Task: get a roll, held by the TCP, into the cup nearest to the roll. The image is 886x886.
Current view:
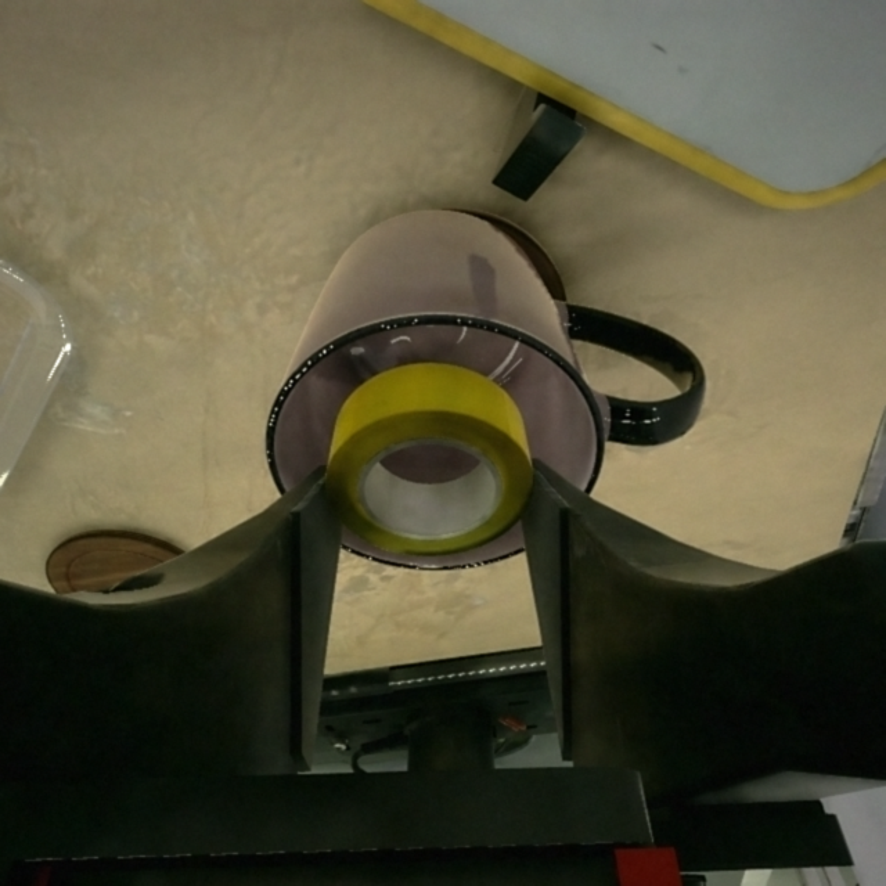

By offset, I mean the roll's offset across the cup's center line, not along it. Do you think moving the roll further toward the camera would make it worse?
Yes
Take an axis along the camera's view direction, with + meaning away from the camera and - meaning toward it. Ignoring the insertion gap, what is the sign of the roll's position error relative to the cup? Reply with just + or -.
-
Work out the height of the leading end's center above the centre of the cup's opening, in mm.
4.7
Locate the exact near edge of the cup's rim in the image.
(436, 322)
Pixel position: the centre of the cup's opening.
(436, 465)
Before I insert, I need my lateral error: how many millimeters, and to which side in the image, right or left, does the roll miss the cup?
1.6 mm, left
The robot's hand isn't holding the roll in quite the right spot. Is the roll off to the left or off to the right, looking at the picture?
It's off to the left.
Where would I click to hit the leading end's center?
(429, 442)
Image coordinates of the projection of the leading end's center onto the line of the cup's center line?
(436, 476)
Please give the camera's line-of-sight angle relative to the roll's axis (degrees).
41
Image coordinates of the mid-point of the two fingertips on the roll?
(430, 453)
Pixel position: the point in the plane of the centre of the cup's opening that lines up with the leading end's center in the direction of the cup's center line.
(430, 430)
